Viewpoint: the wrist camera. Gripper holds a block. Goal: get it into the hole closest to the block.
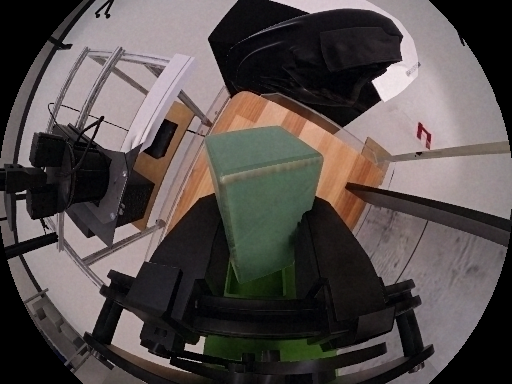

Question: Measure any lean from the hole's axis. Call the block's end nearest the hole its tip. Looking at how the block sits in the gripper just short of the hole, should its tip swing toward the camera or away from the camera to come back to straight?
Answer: Its tip should swing 3° toward the camera.
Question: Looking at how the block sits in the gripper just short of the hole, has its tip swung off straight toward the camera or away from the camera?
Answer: Its tip has swung 3° away from the camera.
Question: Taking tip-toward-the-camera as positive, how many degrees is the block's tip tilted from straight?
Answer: -3 degrees
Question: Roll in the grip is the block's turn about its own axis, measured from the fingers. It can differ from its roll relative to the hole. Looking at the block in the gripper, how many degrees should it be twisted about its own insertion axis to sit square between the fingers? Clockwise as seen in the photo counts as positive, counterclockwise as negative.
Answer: 24°
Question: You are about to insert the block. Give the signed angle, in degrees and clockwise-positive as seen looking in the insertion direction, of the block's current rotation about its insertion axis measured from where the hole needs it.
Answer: -23°
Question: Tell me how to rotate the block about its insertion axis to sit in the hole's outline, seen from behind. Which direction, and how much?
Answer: Clockwise, 23 degrees
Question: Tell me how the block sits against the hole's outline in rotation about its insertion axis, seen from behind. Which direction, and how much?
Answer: Counterclockwise, 23 degrees
